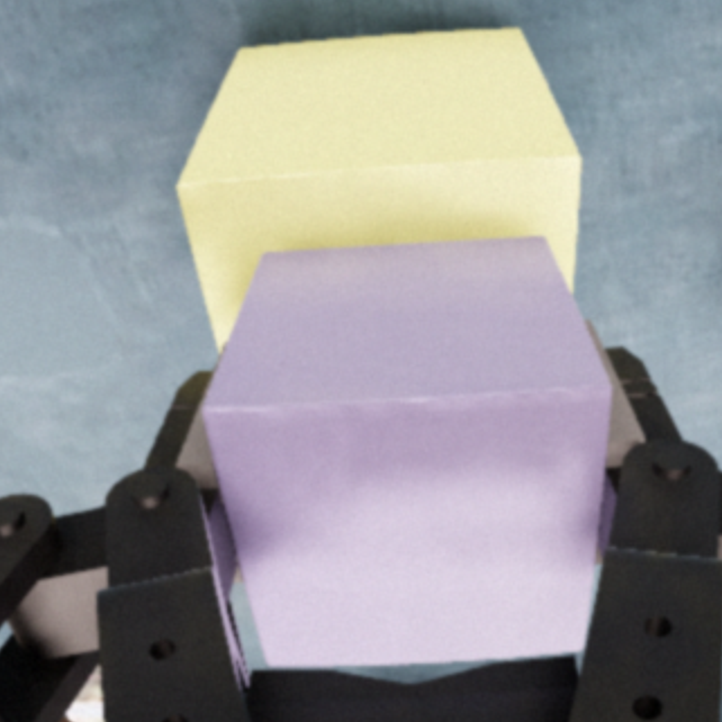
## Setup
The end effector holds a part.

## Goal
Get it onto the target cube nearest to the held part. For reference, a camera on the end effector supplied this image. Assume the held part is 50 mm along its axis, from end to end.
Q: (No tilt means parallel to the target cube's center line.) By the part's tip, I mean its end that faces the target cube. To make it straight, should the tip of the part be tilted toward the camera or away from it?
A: The tip should be tilted 11.8° toward the camera.

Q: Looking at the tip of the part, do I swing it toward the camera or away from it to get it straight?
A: Toward

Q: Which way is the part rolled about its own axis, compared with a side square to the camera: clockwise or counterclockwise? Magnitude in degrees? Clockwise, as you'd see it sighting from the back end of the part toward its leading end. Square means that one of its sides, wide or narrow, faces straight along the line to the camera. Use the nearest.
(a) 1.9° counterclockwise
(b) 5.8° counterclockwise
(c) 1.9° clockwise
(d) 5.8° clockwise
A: a

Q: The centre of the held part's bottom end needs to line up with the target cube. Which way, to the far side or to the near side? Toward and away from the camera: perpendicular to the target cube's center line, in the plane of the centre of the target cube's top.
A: near side

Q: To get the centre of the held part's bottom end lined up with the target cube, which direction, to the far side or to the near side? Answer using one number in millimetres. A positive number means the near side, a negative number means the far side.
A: 3.0

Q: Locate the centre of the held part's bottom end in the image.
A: (411, 366)

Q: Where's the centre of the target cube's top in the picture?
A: (391, 329)

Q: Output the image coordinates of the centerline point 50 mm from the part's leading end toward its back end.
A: (416, 552)

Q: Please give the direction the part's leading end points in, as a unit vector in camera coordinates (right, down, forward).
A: [-0.01, -0.42, 0.91]

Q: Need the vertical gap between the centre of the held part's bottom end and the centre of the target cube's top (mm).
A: 7.3 mm

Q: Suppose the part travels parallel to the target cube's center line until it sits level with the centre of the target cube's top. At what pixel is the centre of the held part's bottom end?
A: (410, 341)

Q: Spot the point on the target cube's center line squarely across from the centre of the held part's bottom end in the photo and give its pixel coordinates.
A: (391, 354)

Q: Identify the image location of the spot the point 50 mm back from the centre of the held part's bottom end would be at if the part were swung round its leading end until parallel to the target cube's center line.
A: (421, 597)
